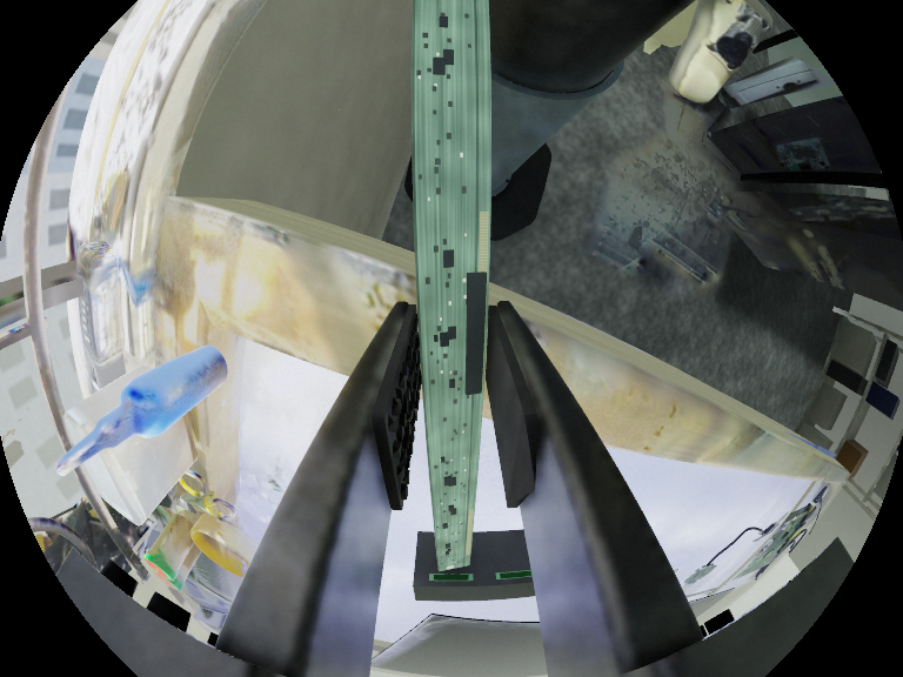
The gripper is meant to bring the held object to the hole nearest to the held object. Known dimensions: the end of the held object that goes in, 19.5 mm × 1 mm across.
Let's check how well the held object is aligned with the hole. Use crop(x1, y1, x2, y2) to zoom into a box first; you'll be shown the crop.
crop(400, 490, 520, 610)
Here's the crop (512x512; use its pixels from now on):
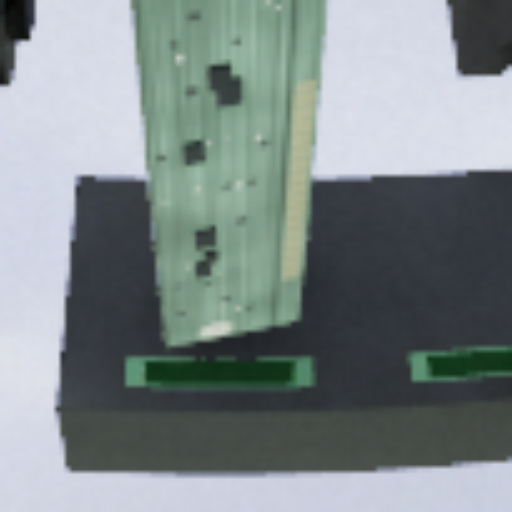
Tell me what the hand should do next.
Swing the held object's back end 7 deg to the far side, pivoting on its leading end. Twist it 13 deg clockwise, as seen from its back end. Shift the held object 0.16 cm left. Then push it straight in.
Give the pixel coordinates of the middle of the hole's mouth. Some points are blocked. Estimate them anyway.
(219, 373)
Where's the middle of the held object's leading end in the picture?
(231, 332)
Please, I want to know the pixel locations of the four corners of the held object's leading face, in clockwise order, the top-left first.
(164, 341), (296, 315), (298, 320), (166, 347)
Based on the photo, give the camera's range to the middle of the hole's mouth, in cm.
22.4 cm
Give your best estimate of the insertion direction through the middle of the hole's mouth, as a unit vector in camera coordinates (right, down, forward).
[-0.01, 0.94, 0.33]
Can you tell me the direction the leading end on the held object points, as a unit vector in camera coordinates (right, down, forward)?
[0.01, 0.89, 0.45]
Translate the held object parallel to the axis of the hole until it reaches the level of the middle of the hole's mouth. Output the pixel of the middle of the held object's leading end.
(230, 371)
